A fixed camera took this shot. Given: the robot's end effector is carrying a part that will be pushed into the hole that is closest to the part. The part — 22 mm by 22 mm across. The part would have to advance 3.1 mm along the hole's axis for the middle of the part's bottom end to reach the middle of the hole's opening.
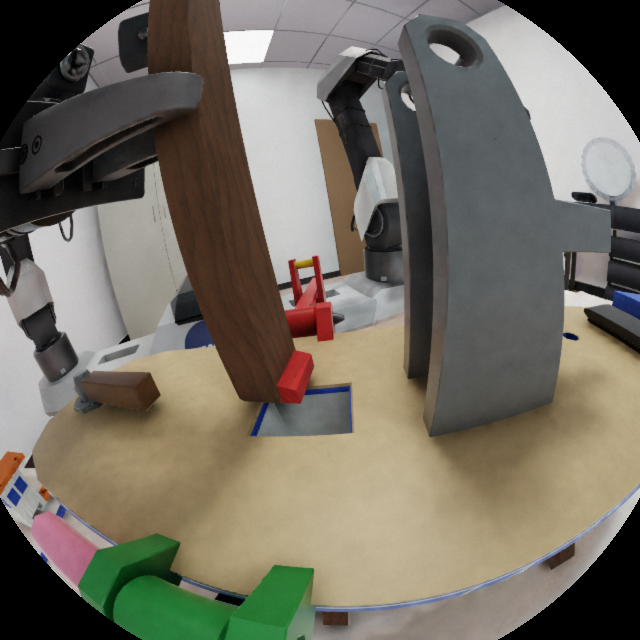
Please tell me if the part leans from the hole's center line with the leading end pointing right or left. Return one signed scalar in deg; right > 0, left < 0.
+3
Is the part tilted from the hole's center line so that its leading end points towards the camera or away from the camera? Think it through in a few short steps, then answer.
If it were straight, the part would be seen about 58° from end-on
It's seen about 53° from end-on
Its back end leans 58 - 53 = 5° towards the camera, so its leading end points away from the camera
=> away
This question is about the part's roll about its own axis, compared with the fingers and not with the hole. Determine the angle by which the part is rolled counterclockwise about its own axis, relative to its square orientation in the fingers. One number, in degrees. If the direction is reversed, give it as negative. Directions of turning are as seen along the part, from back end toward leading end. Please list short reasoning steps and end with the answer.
Across its leading end, its midline runs from [254, 383] to [308, 383]
Square in the fingers, that would run from [252, 385] to [309, 381]
So it's rolled about 8° clockwise
=> -8
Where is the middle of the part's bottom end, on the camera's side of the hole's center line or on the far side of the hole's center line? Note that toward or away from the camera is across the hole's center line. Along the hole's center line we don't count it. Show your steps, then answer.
Leading end at [279, 383], hole at [303, 408]
Gap along the axis ≈ 3.1 mm
Pushed straight in, it lands at [281, 390]
Its miss has a component of 22.8 px away from the camera
Scale that way ≈ 1.69 px/mm
Offset = 22.8 / 1.69 = 13.5 mm
=> far side
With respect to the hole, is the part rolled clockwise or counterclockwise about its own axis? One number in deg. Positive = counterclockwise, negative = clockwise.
-8
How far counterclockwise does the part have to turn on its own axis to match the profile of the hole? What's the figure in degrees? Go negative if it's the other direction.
+8
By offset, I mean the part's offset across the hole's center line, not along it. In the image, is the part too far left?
Yes
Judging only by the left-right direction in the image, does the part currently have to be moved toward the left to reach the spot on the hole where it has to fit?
No
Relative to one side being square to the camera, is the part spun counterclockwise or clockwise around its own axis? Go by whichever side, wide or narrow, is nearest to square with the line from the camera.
clockwise
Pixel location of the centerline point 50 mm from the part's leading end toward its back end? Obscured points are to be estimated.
[235, 245]
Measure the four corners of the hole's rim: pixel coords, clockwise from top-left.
[266, 389], [351, 383], [353, 432], [247, 435]
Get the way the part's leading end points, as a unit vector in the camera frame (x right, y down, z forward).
[0.19, 0.88, 0.43]
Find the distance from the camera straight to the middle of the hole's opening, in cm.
8.3 cm
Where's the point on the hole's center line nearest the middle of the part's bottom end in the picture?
[301, 401]
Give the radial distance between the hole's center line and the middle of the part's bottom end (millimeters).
14.5 mm
